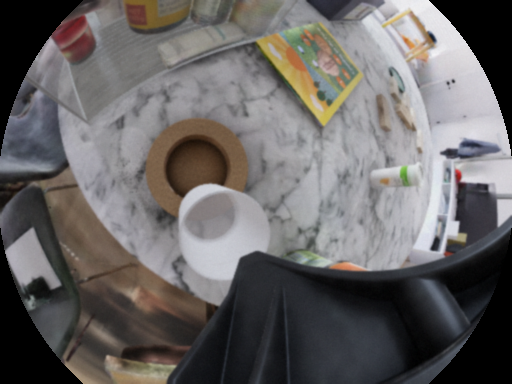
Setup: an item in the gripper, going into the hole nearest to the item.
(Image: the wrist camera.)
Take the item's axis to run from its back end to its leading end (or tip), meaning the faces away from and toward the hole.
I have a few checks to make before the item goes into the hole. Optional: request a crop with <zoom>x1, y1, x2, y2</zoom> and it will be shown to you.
<zoom>110, 50, 330, 270</zoom>
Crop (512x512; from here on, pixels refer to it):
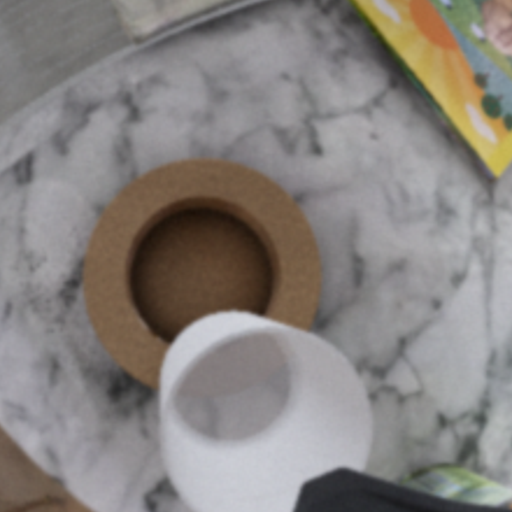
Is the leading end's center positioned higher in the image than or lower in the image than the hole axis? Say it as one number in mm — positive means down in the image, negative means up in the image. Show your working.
Leading end at [232, 382], hole at [203, 273]
Gap along the axis ≈ 3.3 mm
Pushed straight in, it lands at [230, 381]
Its miss has a component of 109.3 px down in the image
Scale that way ≈ 3.21 px/mm
Offset = 109.3 / 3.21 = 34.0 mm
Final answer: +34.0
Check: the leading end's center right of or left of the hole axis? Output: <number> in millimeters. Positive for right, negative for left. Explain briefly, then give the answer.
Leading end at [232, 382], hole at [203, 273]
Gap along the axis ≈ 3.3 mm
Pushed straight in, it lands at [230, 381]
Its miss has a component of 28.1 px right
Scale that way ≈ 3.15 px/mm
Offset = 28.1 / 3.15 = 8.9 mm
Final answer: +8.9
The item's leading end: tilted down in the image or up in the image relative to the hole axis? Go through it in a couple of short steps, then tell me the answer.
Leading end at [232, 382]
30 mm back along its center line: [252, 413]
If it were straight, that would be at [244, 397]
The difference has a component of 16.4 px down in the image
At about 4.11 px/mm, that's 16.4 / 4.11 = 4.0 mm
Its back end leans asin(4.0 / 30) = 8° that way, so its leading end points up in the image
Final answer: up
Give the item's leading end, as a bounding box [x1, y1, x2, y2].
[162, 312, 298, 447]
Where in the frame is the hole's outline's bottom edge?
[202, 354]
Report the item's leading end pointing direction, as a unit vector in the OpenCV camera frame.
[-0.41, -0.13, 0.90]
